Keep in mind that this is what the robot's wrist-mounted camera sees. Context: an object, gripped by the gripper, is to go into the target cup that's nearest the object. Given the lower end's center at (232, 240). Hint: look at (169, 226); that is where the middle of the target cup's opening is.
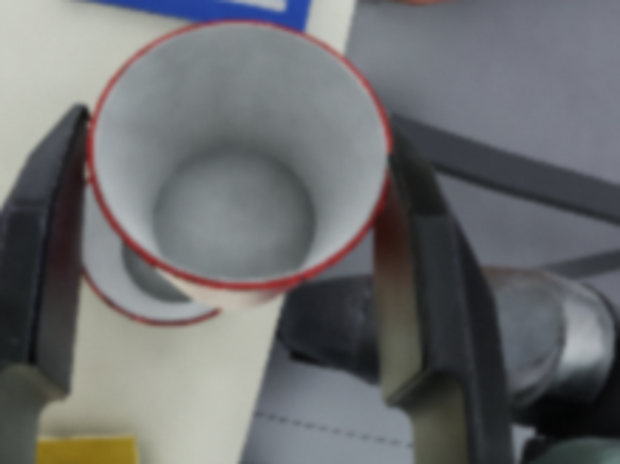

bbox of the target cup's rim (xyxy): [78, 137, 262, 320]
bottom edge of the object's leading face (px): (233, 311)
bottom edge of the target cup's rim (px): (167, 320)
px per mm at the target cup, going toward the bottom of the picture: 3.6
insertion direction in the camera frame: [-0.03, 0.30, 0.95]
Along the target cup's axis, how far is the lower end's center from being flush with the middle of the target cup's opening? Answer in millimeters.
Can't tell exactly from nearly end-on: probably 13 to 32 mm. A side view would help.
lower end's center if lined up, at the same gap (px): (164, 212)
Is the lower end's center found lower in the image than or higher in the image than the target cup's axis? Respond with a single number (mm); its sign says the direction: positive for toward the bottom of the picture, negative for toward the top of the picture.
6.6
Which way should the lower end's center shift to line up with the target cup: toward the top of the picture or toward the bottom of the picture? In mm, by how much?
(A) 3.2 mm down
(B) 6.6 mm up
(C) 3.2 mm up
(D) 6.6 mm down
B
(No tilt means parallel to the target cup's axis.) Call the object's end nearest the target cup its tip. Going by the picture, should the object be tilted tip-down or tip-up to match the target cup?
tip-up
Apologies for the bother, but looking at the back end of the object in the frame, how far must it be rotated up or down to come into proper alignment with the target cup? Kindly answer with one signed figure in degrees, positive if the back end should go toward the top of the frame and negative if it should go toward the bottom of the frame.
-11°
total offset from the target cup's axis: 17.9 mm
